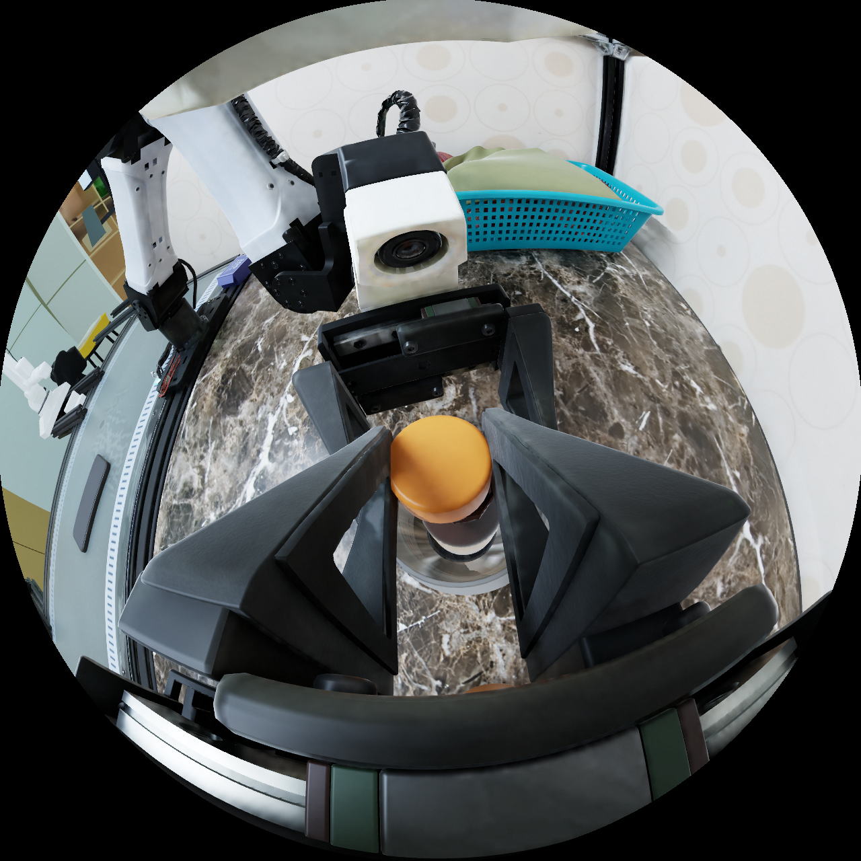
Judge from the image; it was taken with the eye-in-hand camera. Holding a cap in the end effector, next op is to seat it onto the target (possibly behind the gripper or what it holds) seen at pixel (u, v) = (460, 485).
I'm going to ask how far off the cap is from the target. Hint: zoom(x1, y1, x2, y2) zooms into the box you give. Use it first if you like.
zoom(360, 400, 530, 570)
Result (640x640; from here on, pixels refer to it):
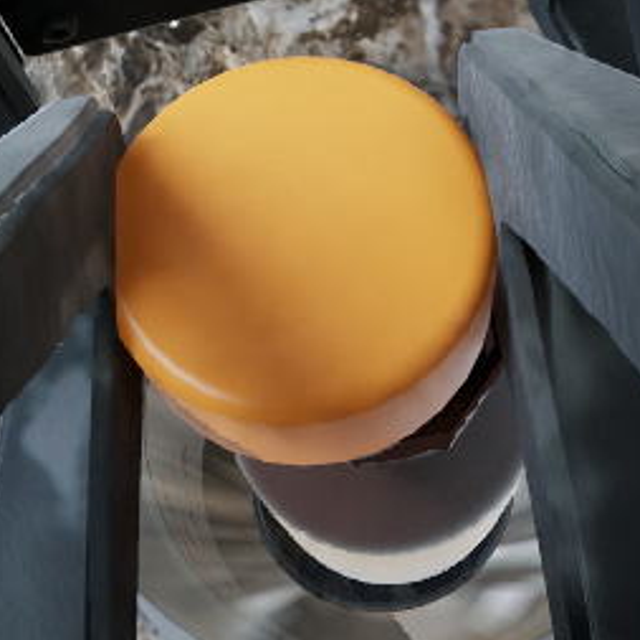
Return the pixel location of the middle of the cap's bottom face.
(309, 287)
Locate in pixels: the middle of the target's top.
(378, 322)
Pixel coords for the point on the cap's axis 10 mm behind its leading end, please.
(296, 240)
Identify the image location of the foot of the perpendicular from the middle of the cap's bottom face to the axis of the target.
(374, 269)
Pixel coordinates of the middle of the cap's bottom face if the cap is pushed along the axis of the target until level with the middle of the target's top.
(321, 338)
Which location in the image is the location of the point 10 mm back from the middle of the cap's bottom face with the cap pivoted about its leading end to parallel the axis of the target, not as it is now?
(299, 247)
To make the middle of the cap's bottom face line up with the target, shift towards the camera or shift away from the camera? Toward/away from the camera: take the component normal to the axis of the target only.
away
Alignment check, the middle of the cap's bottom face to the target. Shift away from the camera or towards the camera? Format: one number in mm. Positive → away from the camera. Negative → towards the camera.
0.7
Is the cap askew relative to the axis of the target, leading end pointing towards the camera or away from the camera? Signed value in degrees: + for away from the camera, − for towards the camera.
-4
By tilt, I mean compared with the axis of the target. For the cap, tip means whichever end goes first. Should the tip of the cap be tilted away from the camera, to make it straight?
Yes
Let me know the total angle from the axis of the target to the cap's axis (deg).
4
